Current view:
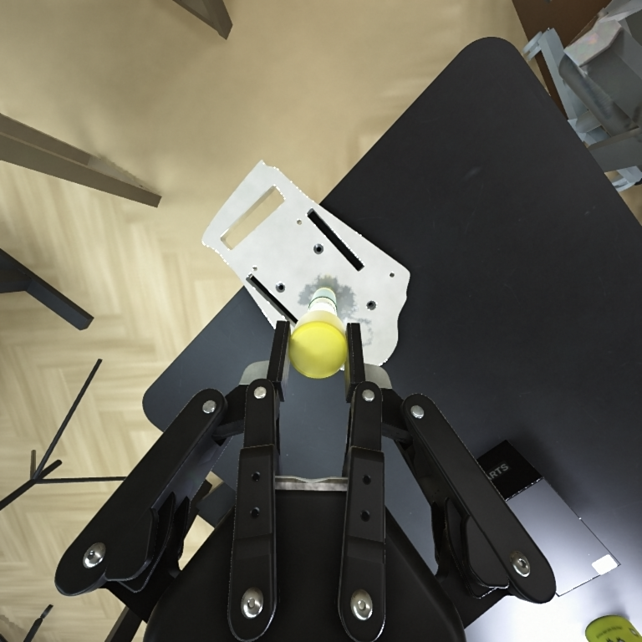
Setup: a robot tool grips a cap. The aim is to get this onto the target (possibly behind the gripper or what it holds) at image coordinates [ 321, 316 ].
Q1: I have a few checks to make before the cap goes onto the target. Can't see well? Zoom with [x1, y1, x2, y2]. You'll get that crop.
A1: [240, 270, 360, 390]
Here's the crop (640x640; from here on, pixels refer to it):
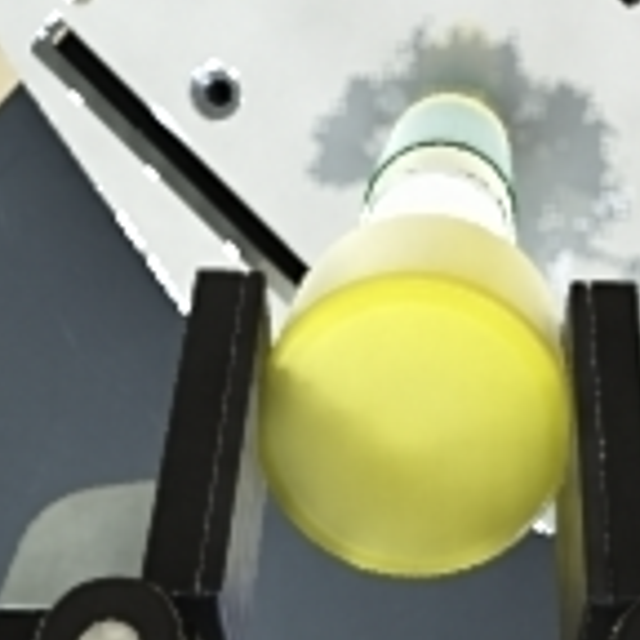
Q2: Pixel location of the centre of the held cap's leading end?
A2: [424, 343]
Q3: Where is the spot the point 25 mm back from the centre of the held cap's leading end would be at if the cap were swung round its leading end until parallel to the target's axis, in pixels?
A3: [414, 415]
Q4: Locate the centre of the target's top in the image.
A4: [435, 245]
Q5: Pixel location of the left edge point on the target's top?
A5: [363, 245]
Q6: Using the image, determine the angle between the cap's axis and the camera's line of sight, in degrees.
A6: 17°
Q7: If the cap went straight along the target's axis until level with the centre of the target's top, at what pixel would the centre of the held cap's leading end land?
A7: [440, 217]
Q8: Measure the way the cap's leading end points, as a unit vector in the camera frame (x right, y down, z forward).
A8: [0.03, -0.24, 0.97]
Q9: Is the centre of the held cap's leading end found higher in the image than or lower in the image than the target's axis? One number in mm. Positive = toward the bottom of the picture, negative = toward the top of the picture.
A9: -4.9
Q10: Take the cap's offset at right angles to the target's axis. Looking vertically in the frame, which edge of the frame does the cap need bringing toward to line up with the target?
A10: The bottom edge
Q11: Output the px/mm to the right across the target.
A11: 5.9
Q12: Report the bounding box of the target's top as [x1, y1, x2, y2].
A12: [363, 174, 506, 314]
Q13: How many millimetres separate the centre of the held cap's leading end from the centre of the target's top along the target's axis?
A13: Hard to tell when looking along the axis: roughly 63 to 87 mm. A look from the side would settle it.
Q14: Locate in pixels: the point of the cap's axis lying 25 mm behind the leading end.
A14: [414, 417]
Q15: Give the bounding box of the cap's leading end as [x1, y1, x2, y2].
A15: [289, 211, 558, 469]
